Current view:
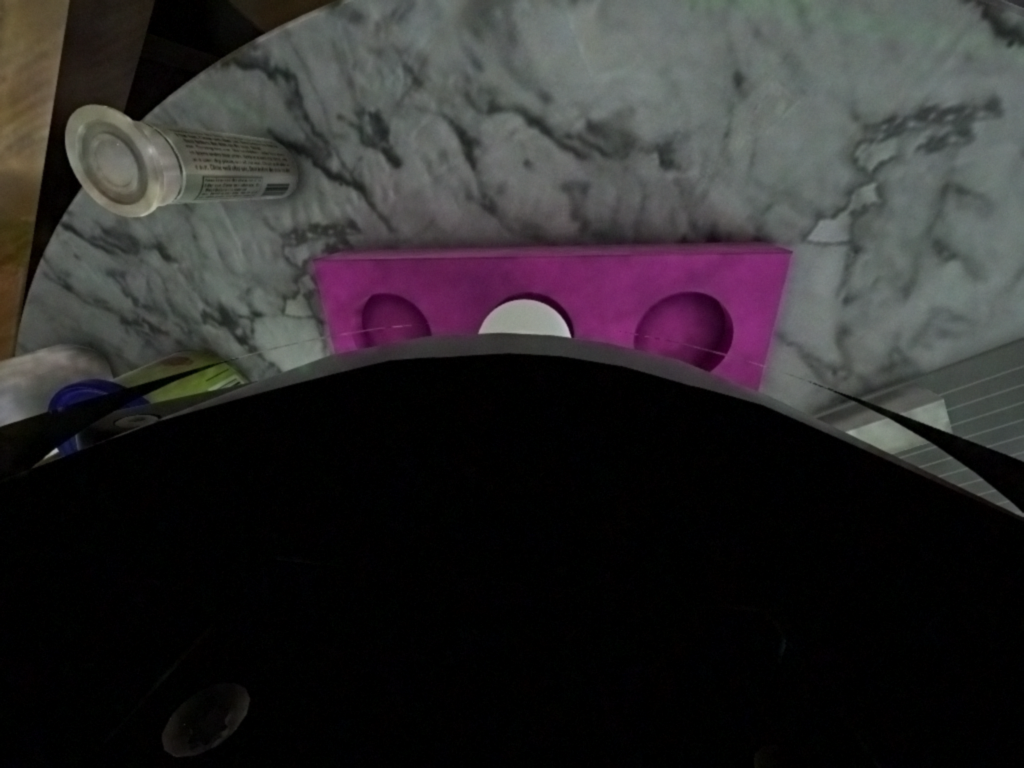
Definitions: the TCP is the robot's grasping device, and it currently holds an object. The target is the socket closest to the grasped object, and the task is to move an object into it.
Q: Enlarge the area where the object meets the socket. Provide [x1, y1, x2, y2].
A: [440, 210, 620, 390]
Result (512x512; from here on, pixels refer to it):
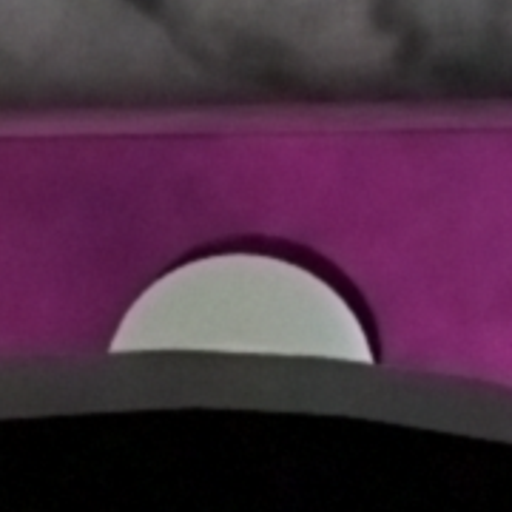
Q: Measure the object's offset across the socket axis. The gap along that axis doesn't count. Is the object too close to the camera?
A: Yes.
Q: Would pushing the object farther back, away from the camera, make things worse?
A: No
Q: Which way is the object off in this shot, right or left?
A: It's off to the left.
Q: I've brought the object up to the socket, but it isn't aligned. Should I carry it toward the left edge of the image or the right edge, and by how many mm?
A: The right edge, 0.9 mm
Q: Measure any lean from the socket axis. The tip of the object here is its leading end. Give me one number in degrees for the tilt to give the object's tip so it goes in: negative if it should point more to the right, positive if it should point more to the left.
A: -6°
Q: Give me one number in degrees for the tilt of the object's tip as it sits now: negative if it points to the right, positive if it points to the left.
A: +6°
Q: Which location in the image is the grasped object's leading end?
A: (239,385)
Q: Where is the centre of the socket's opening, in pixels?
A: (253,361)
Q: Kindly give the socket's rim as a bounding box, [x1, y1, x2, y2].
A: [128, 234, 381, 476]
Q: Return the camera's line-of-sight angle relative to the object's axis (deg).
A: 21°
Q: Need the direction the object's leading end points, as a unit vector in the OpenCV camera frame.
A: [0.05, -0.44, 0.90]
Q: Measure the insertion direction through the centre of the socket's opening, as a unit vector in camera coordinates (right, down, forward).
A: [0.15, -0.43, 0.89]
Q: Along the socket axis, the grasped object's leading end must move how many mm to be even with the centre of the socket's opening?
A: 17.2 mm
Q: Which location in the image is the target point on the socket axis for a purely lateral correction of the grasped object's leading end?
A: (241,395)
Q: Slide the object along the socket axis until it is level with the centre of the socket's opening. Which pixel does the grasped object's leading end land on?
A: (251,351)
